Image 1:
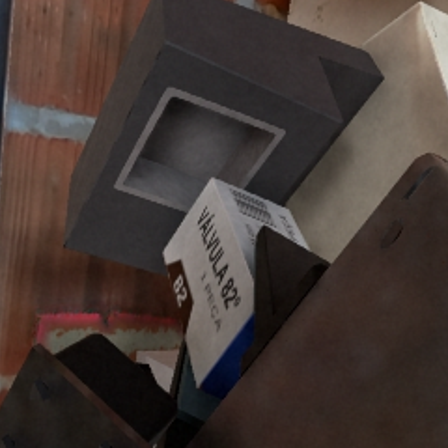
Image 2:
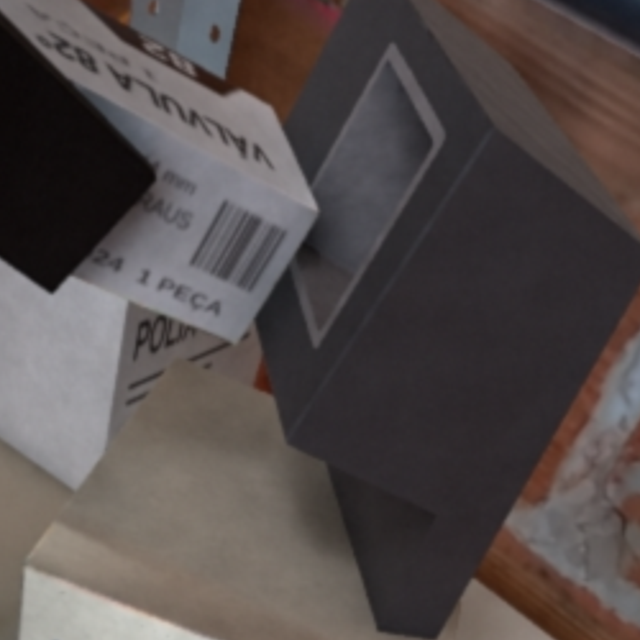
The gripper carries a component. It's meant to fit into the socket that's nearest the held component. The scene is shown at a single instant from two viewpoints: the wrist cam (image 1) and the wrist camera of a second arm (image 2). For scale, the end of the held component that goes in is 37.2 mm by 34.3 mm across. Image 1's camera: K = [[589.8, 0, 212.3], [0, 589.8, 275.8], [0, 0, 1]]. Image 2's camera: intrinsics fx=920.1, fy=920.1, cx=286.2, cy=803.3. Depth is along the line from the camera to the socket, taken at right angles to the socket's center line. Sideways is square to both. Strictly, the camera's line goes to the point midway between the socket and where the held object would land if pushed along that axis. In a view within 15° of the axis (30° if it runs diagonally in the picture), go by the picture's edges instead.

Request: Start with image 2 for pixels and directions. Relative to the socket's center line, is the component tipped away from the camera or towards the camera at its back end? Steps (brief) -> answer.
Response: If it were straight, the component would be seen about 71° from end-on
It's seen about 58° from end-on
Its back end leans 71 - 58 = 13° towards the camera, so its leading end points away from the camera
Answer: Towards
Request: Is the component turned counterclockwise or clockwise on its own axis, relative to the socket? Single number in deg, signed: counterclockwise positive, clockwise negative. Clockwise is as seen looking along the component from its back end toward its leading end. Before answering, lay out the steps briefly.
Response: Across its leading end, its midline runs from (215, 292) to (298, 159)
Matched to the socket, that would run from (217, 297) to (295, 155)
So it's rolled about 5° clockwise
Answer: -5
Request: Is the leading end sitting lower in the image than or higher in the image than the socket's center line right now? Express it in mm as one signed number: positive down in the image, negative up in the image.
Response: +15.3
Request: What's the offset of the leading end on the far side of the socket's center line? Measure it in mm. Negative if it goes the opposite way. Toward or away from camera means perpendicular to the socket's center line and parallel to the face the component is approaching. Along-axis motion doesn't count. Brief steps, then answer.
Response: Image 2: leading end at (254, 229), socket at (353, 196)
Image 1: leading end at (225, 230), socket at (197, 160)
Let g be the gap along the axis, d the offset away from image 2's camera, and s the offset downward in image 2
s ≈ 15.3 mm
In image 2 it looks 16.5 mm out along the axis: 0.92 g + 0.38 d - 0.01 s = 16.5
In image 1 it looks 26.8 mm out along the axis: 0.62 g + 0.75 d + 0.22 s = 26.8
Solving: g = 7.9 mm, d = 24.7 mm
Answer: +24.7
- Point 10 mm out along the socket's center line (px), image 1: (199, 179)
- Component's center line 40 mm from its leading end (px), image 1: (249, 297)
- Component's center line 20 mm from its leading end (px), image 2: (181, 192)
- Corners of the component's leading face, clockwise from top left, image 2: (273, 106), (324, 216), (236, 347), (195, 241)
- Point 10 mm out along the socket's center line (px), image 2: (313, 170)
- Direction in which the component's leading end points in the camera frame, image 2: [0.76, 0.00, 0.64]
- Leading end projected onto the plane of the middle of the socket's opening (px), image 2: (283, 247)
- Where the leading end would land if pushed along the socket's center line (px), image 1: (223, 216)
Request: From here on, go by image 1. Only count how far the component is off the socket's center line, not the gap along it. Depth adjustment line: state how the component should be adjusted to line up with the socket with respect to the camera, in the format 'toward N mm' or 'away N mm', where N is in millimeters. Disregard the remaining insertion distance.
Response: toward 28.1 mm
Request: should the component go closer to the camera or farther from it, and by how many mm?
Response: closer to the camera, 28.1 mm
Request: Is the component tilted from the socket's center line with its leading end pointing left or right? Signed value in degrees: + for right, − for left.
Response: -7
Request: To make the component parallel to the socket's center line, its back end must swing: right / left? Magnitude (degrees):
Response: Left, 7°
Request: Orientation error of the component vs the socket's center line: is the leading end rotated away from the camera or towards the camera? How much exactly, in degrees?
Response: Away, 12°
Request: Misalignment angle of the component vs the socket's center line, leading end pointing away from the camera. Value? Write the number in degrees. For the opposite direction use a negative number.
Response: +12
